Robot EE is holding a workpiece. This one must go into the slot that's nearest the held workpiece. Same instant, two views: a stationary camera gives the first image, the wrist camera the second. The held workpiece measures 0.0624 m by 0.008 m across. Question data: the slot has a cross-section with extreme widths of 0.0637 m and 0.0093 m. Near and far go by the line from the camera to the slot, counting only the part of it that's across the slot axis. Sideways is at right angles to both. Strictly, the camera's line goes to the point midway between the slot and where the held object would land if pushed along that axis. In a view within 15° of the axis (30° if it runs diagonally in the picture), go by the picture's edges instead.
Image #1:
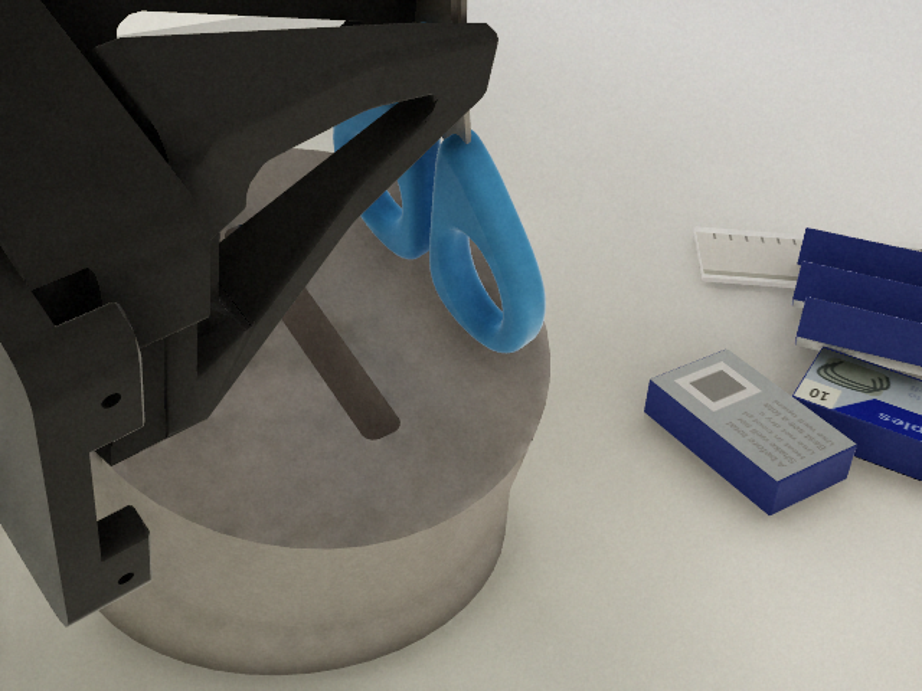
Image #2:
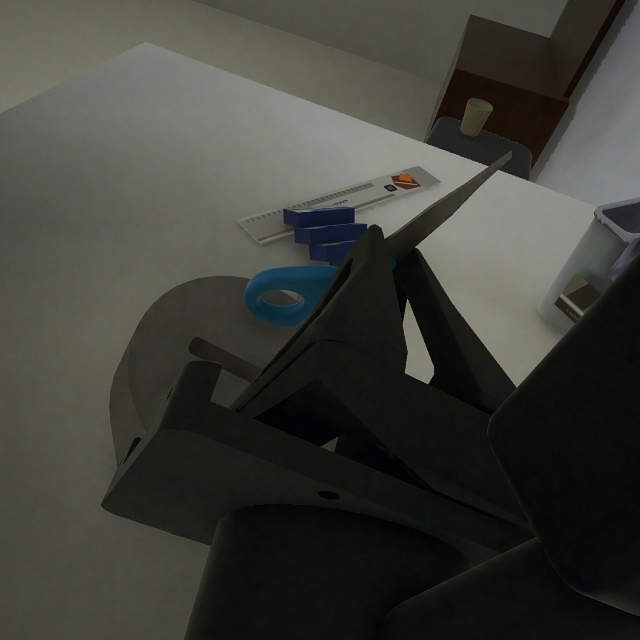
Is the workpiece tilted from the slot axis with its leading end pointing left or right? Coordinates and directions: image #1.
right

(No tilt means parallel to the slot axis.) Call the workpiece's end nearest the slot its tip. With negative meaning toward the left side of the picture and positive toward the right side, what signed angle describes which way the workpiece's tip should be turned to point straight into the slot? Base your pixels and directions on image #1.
-9°

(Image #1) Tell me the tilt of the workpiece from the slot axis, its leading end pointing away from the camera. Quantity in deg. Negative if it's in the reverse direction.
8

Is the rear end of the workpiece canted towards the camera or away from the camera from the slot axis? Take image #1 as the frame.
towards

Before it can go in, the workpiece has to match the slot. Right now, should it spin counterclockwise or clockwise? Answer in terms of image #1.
clockwise

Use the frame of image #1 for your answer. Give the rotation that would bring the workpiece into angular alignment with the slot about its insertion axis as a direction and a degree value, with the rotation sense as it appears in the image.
clockwise 6 deg

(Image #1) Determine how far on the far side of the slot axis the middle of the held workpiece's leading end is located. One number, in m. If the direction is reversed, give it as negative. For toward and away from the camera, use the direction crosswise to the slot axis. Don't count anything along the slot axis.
0.0115

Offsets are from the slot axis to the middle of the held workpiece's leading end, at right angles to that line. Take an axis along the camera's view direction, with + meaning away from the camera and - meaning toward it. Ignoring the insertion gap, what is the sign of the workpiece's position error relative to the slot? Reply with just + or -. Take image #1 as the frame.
+

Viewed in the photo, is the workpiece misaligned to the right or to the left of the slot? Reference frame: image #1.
Right

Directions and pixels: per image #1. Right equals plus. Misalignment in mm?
24.0 mm

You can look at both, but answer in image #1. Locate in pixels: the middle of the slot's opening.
(309, 325)

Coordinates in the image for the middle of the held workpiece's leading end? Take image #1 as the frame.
(434, 278)

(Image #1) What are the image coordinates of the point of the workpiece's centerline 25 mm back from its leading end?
(436, 210)

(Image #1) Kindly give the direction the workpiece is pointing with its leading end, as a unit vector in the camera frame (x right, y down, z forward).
[-0.03, 0.51, 0.86]

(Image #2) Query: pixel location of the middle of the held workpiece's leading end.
(295, 328)

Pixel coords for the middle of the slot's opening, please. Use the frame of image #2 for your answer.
(255, 375)

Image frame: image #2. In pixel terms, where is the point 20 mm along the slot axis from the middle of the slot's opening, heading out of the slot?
(274, 354)

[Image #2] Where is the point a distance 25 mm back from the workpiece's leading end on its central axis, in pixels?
(319, 308)

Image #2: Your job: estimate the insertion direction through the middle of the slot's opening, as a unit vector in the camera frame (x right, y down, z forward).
[-0.50, 0.51, 0.70]

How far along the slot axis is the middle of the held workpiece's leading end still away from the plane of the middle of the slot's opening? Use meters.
0.0118 m

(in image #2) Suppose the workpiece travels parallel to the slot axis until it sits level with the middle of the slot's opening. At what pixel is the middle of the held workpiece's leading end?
(284, 340)

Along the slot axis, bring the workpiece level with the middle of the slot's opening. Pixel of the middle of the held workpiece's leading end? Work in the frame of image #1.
(424, 311)
